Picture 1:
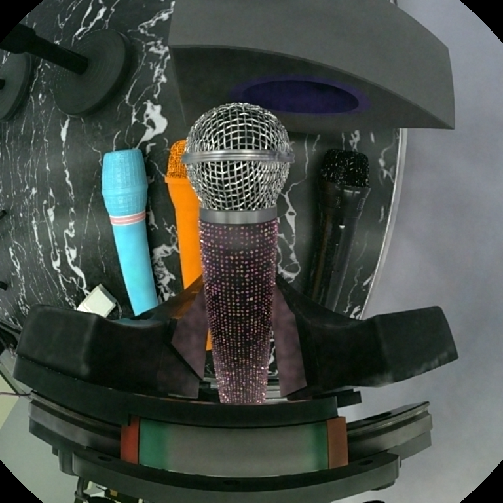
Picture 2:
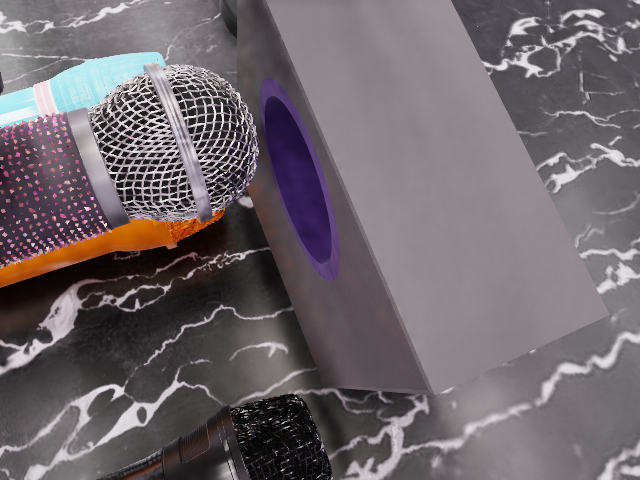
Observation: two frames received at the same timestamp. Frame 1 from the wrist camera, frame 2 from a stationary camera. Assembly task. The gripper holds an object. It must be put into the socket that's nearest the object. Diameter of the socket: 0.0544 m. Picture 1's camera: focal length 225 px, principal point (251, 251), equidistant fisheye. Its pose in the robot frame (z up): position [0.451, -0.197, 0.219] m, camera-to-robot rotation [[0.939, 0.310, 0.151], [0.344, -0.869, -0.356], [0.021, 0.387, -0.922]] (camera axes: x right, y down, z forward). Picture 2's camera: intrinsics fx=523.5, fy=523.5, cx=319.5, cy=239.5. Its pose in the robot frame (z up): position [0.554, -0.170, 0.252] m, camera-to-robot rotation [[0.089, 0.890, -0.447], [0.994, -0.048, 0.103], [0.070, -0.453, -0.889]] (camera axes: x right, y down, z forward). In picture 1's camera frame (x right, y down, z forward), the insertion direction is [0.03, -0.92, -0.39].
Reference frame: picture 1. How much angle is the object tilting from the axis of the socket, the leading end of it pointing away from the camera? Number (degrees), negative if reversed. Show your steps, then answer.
If it were straight, the object would be seen about 76° from end-on
It's seen about 75° from end-on
Its rear end leans 76 - 75 = 1° towards the camera, so its leading end points away from the camera
So: 1

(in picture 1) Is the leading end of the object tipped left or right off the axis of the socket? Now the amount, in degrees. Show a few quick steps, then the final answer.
Leading end at (238, 104)
50 mm back along its center line: (237, 208)
If it were straight, that would be at (235, 207)
The difference has a component of 2.5 px right
At about 2.05 px/mm, that's 2.5 / 2.05 = 1.2 mm
Its rear end leans asin(1.2 / 50) = 1° that way, so its leading end points left
So: Left, 1 degree

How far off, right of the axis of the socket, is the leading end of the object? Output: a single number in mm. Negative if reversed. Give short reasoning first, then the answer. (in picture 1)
Leading end at (238, 104), socket at (299, 100)
Gap along the axis ≈ 3.9 mm
Pushed straight in, it lands at (238, 97)
Its miss has a component of 62.0 px left
Scale that way ≈ 2.19 px/mm
Offset = 62.0 / 2.19 = 28.3 mm
So: -28.3
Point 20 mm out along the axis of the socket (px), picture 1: (298, 140)
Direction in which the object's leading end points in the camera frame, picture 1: [0.01, -0.93, -0.37]
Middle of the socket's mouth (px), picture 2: (295, 183)
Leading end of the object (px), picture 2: (252, 123)
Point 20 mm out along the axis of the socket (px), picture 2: (234, 202)
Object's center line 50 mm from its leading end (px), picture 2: (102, 168)
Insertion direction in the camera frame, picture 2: [0.91, -0.33, 0.24]
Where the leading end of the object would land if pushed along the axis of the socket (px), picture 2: (263, 120)

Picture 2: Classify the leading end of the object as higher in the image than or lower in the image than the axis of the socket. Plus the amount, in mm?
Higher, 22.2 mm

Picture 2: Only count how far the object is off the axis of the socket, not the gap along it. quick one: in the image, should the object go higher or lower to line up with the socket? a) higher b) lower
b
